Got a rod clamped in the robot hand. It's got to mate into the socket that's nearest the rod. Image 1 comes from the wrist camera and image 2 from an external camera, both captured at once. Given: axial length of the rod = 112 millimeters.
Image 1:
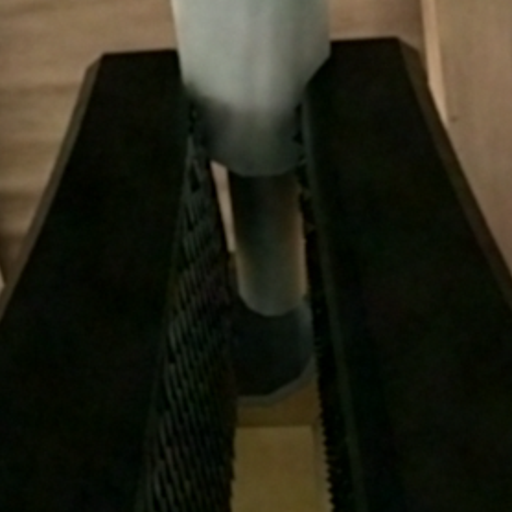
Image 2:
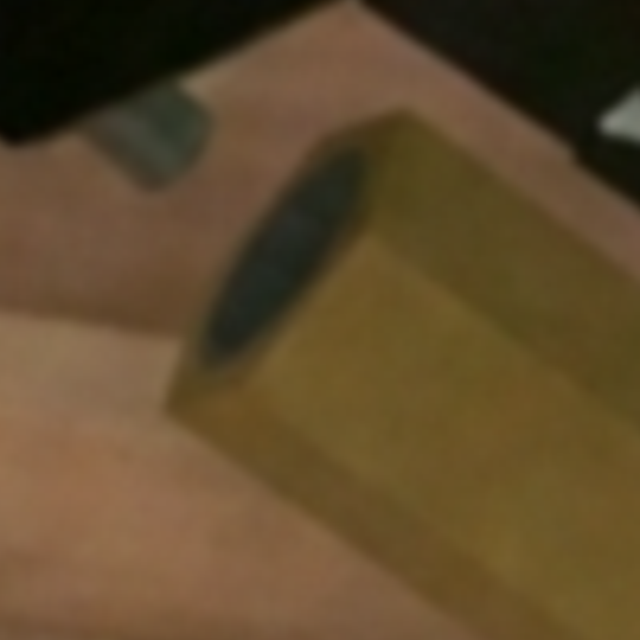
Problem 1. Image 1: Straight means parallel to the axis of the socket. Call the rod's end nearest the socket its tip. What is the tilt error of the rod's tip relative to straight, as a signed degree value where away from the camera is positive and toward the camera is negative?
+6°
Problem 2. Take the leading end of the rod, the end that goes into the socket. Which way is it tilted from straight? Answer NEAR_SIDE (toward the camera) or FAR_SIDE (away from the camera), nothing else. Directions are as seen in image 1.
FAR_SIDE
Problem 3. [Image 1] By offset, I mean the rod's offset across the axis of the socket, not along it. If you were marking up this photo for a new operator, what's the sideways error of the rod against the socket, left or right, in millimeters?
Right, 2 mm
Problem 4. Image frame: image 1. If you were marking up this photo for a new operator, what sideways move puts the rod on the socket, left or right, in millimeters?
Left, 2 mm
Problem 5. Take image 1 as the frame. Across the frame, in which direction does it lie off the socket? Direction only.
right
